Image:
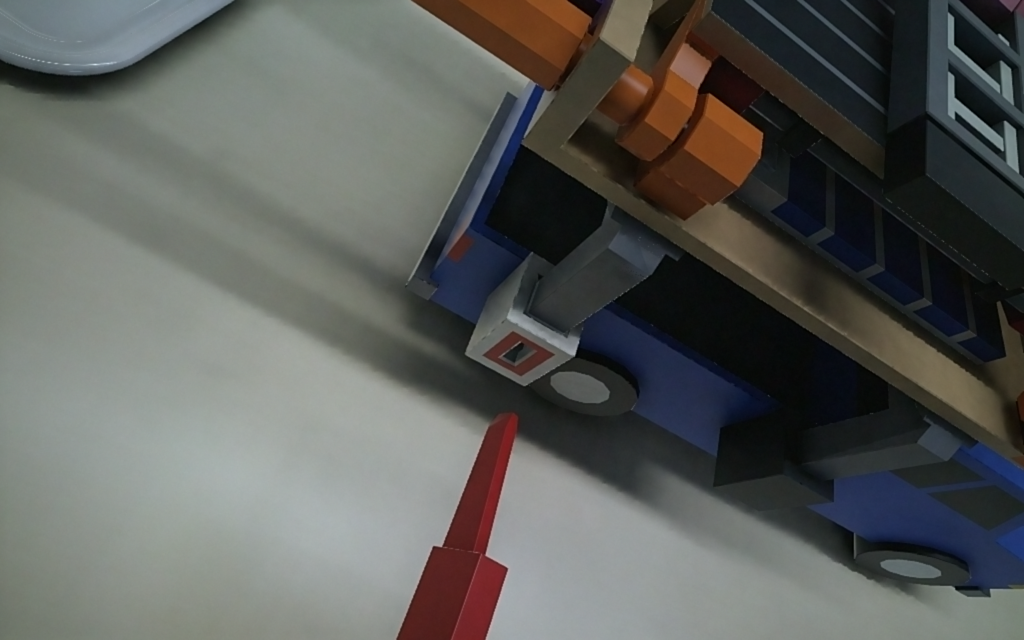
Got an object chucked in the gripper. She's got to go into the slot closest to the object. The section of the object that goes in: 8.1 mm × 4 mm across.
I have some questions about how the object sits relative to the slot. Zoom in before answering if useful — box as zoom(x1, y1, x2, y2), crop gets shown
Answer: zoom(440, 300, 670, 530)
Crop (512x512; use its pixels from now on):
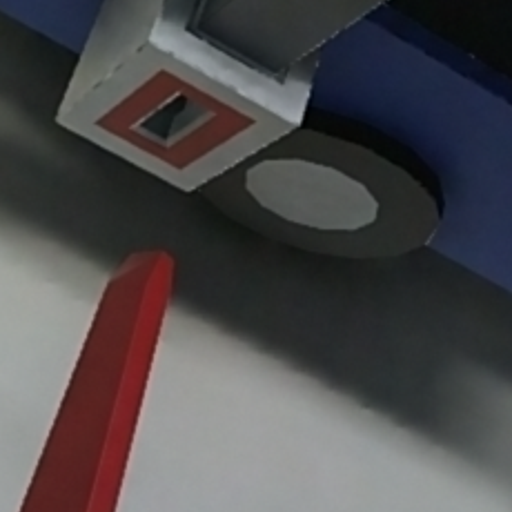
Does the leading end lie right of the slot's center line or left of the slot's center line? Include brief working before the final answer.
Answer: Leading end at (151, 255), slot at (172, 122)
Gap along the axis ≈ 19.6 mm
Pushed straight in, it lands at (200, 121)
Its miss has a component of 25.8 px right
Scale that way ≈ 7.77 px/mm
Offset = 25.8 / 7.77 = 3.3 mm
Final answer: Right
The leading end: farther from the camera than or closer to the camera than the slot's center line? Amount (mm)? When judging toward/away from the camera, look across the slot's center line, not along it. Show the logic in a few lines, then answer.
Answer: Leading end at (151, 255), slot at (172, 122)
Gap along the axis ≈ 19.6 mm
Pushed straight in, it lands at (200, 121)
Its miss has a component of 10.1 px closer to the camera
Scale that way ≈ 3.77 px/mm
Offset = 10.1 / 3.77 = 2.7 mm
Final answer: Closer, 2.7 mm
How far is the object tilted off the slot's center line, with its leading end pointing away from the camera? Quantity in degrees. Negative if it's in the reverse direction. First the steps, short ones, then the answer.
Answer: If it were straight, the object would be seen about 67° from end-on
It's seen about 68° from end-on
Its rear end leans 68 - 67 = 1° farther from the camera, so its leading end points closer to the camera
Final answer: -1
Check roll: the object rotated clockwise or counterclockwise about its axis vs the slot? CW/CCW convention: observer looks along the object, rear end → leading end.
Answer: Clockwise
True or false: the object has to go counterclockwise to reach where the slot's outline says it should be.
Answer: True.
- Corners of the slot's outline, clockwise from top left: (133, 129), (179, 95), (213, 114), (165, 147)
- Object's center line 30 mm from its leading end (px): (60, 500)
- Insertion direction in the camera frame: [0.31, -0.79, 0.53]
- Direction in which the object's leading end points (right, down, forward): [0.32, -0.80, 0.51]
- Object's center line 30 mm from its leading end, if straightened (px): (62, 500)
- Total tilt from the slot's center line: 1 deg
